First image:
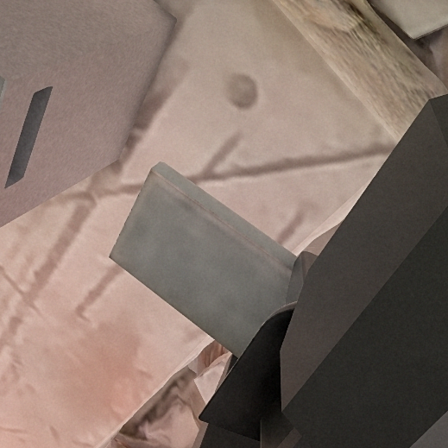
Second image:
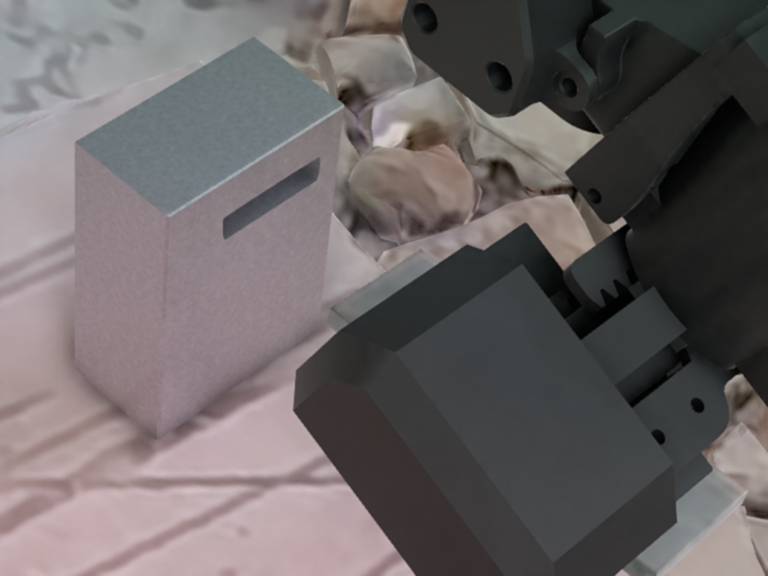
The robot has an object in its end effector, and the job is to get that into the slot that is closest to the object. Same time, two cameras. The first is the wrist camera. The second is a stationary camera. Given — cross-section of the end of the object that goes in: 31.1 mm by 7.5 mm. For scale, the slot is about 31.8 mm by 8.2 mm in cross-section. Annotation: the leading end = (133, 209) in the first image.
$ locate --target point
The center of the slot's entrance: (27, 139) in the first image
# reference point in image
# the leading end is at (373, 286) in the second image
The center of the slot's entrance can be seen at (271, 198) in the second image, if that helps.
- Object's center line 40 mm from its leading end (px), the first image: (256, 299)
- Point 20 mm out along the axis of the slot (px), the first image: (86, 184)
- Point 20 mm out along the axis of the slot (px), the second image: (331, 245)
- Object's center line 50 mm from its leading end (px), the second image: (535, 413)
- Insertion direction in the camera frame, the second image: [-0.71, -0.56, 0.42]
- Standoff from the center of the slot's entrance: 33.5 mm
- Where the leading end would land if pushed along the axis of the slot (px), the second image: (272, 207)
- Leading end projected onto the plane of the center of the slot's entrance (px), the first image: (35, 134)
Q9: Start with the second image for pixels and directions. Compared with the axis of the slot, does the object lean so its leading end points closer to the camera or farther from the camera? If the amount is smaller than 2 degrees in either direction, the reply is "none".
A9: none
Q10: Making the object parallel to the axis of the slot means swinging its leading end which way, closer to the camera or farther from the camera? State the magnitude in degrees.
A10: Farther, 1 degree
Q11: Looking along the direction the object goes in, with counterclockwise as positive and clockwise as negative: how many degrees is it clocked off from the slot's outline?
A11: -3°
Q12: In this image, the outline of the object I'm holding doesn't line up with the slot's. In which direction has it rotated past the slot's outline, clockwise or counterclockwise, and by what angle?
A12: Clockwise, 3°.
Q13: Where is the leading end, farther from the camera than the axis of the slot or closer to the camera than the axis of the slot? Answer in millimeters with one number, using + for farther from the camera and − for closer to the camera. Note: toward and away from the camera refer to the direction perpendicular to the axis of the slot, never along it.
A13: 2.9
